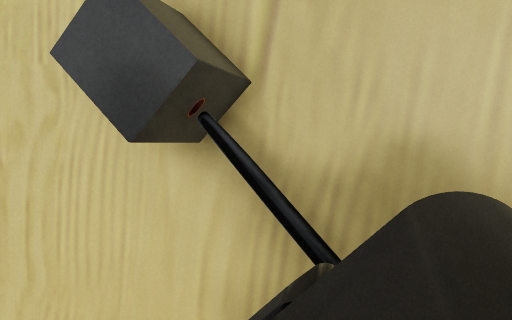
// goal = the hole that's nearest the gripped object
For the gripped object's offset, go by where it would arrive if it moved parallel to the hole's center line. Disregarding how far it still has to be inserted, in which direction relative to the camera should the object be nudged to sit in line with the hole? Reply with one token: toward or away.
away

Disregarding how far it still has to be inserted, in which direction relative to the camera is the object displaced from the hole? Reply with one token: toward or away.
toward

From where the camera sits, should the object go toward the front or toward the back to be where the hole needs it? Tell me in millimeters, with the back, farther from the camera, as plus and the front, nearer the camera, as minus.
+7.9 mm

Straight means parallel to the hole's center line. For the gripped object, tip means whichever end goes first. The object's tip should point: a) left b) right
a

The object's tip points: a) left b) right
b

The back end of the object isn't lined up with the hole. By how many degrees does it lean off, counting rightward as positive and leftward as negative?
-3°
